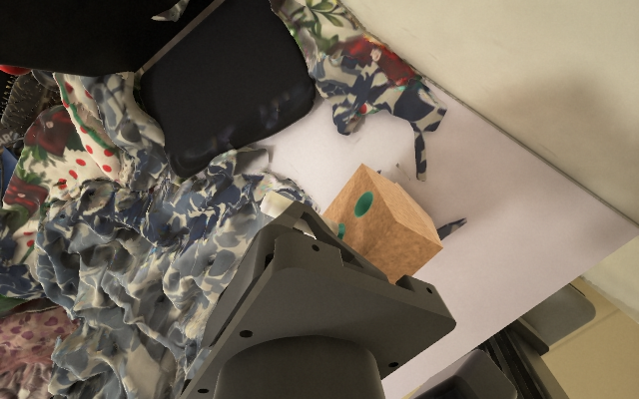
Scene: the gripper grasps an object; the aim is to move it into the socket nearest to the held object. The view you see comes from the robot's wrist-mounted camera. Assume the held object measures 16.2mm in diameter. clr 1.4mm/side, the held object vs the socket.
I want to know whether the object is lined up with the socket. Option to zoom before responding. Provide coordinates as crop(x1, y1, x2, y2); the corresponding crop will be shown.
crop(250, 160, 370, 280)
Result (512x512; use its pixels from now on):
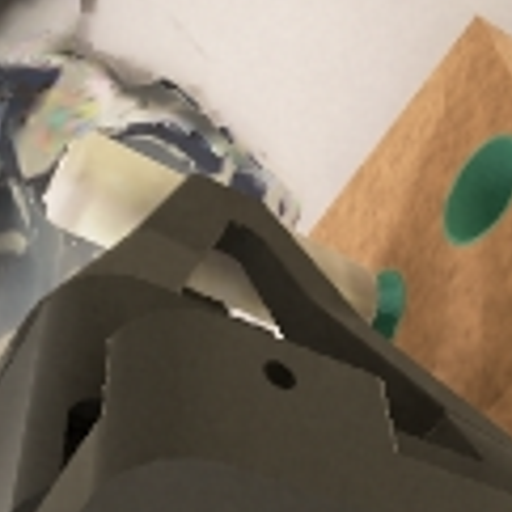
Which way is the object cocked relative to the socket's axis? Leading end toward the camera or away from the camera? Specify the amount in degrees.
toward, 4°
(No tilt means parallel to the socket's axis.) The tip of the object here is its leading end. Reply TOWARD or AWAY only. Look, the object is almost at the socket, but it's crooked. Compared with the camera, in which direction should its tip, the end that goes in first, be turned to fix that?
AWAY
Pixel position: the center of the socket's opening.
[370, 322]
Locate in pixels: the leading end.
[361, 315]
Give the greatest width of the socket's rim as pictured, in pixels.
107 px
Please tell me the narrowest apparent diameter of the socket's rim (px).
48 px
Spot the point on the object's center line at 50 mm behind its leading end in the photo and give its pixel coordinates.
[103, 191]
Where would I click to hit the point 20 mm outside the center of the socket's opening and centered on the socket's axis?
[276, 277]
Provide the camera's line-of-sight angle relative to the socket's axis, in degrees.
63°
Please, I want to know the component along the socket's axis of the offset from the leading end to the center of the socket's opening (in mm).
3.2 mm
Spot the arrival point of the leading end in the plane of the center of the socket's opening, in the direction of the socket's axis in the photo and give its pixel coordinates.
[376, 322]
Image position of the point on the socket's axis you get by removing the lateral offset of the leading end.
[355, 315]
